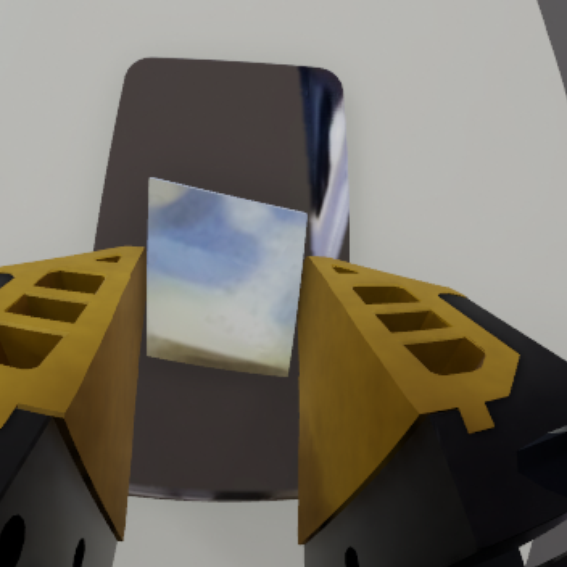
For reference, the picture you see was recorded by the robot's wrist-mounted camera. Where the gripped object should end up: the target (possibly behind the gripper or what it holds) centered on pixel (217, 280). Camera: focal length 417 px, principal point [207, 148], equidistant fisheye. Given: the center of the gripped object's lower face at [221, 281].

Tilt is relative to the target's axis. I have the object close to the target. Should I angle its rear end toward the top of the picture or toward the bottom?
Top
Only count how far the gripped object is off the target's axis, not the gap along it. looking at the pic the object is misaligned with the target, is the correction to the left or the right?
to the left
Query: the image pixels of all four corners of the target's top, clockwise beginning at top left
[118, 54], [346, 66], [330, 508], [69, 485]
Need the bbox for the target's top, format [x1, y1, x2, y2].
[69, 54, 346, 508]
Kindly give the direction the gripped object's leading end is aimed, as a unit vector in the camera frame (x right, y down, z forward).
[0.00, 0.03, 1.00]
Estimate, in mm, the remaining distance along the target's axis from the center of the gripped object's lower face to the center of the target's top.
Unclear from nearly end-on: roughly 2 to 14 mm. A side view would help.
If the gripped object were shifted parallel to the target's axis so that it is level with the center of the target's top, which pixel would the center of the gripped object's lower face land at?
[221, 282]
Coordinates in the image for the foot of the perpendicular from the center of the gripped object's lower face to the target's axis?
[217, 279]
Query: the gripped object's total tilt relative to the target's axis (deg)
18°
